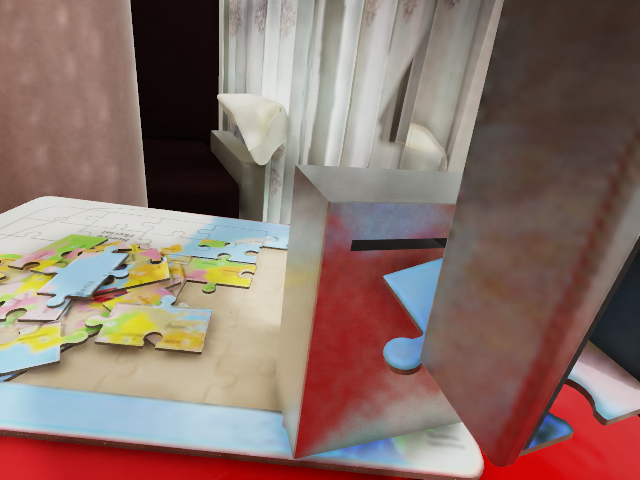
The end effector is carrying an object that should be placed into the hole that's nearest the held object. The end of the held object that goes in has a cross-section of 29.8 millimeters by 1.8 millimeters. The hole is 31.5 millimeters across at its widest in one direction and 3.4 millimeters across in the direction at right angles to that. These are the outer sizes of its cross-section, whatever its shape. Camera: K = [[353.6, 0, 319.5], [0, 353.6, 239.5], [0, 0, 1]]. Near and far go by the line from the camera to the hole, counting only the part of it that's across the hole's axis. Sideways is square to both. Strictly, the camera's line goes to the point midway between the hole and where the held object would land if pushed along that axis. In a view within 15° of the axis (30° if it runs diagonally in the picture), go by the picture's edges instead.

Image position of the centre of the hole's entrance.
(401, 244)
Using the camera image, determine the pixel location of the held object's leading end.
(431, 261)
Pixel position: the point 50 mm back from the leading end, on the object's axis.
(584, 430)
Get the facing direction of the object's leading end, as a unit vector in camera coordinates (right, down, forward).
[-0.23, -0.49, 0.84]
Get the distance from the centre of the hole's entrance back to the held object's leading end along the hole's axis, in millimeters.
7.4 mm
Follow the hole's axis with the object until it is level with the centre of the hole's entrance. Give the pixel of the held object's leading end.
(417, 249)
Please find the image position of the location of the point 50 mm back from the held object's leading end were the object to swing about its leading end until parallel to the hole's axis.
(605, 415)
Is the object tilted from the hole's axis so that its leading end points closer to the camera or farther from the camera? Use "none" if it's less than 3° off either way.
none
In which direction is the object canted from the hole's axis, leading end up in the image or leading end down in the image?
up
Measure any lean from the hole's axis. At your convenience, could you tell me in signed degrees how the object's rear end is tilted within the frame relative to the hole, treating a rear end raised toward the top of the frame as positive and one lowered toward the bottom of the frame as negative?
-5°
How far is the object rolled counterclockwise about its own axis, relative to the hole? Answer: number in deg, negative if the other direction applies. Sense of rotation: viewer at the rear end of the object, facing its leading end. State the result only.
16
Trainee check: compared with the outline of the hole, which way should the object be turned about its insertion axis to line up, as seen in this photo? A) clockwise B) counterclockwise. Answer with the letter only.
A
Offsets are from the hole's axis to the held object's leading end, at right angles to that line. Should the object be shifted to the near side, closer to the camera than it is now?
Yes
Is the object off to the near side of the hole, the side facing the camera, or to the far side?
far
